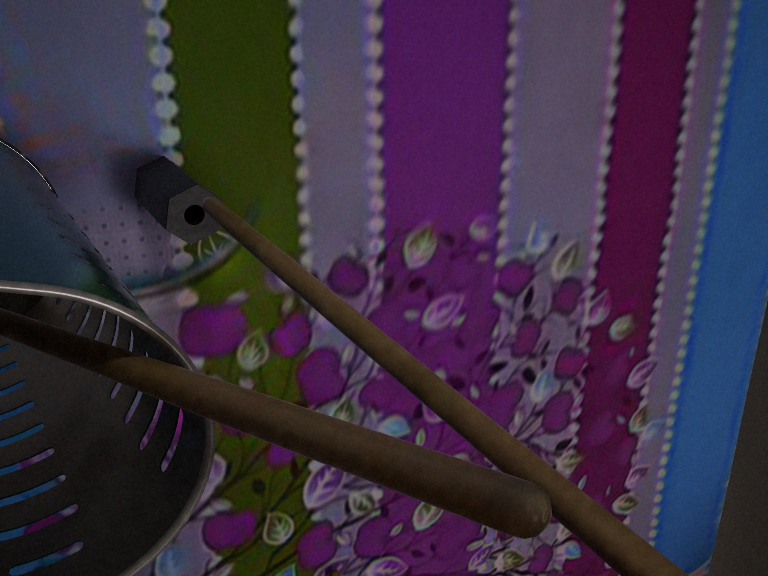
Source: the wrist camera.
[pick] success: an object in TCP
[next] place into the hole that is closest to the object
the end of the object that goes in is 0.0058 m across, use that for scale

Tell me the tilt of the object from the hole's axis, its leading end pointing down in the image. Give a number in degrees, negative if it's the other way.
-6

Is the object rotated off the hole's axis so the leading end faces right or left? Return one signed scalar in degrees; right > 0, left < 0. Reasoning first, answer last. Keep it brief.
Leading end at (207, 202)
50 mm back along its center line: (291, 272)
If it were straight, that would be at (271, 257)
The difference has a component of 19.8 px right
At about 3.7 px/mm, that's 19.8 / 3.7 = 5.4 mm
Its rear end leans asin(5.4 / 50) = 6° that way, so its leading end points left
Answer: -6

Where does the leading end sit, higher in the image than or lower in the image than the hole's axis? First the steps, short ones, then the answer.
Leading end at (207, 202), hole at (194, 215)
Gap along the axis ≈ 15.0 mm
Pushed straight in, it lands at (191, 189)
Its miss has a component of 26.1 px up in the image
Scale that way ≈ 3.06 px/mm
Offset = 26.1 / 3.06 = 8.5 mm
Answer: Higher

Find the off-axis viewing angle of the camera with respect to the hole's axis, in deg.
25°

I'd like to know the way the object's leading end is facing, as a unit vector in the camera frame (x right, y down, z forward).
[-0.58, -0.43, 0.70]
